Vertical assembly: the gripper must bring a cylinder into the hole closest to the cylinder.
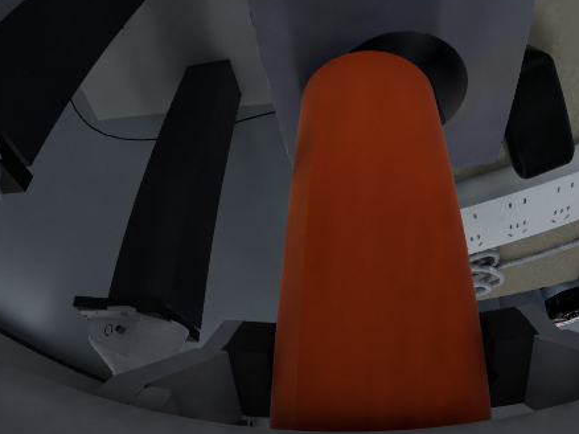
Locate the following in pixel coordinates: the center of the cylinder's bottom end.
[368, 105]
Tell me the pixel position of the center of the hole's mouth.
[400, 92]
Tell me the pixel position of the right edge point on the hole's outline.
[468, 78]
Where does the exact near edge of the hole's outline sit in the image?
[389, 31]
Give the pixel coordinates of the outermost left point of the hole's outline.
[331, 106]
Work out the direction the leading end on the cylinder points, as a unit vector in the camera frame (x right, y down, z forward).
[0.00, -0.74, 0.68]
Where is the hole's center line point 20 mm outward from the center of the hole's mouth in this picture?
[410, 131]
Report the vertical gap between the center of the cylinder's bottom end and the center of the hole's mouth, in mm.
4.2
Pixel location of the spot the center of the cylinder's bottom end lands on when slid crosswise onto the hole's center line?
[402, 99]
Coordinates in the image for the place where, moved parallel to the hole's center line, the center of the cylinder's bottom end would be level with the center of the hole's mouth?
[367, 97]
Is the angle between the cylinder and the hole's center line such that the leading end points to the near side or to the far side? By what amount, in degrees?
0 degrees
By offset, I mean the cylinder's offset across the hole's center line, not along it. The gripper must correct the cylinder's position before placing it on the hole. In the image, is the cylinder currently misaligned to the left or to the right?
To the left
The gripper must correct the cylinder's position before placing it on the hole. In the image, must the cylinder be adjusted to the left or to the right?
To the right
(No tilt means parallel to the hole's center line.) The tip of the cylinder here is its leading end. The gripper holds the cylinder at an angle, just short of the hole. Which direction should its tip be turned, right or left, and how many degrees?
Left, 4 degrees
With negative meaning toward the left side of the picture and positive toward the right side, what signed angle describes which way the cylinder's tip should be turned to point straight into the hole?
-4°
